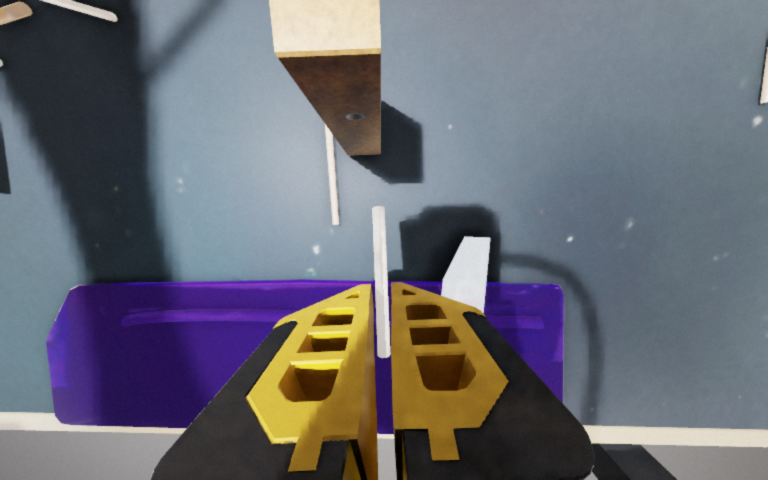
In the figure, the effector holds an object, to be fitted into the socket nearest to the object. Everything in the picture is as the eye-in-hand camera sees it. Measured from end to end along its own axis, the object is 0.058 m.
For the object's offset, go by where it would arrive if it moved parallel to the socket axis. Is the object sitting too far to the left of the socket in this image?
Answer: No

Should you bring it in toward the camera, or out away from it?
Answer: In toward the camera

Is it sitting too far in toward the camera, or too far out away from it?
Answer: Too far out away from it

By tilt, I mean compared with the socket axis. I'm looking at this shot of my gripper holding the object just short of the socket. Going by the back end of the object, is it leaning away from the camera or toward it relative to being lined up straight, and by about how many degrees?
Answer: Toward the camera, 13°

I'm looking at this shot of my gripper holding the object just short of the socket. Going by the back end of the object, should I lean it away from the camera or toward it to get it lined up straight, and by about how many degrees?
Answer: Away from the camera, 13°
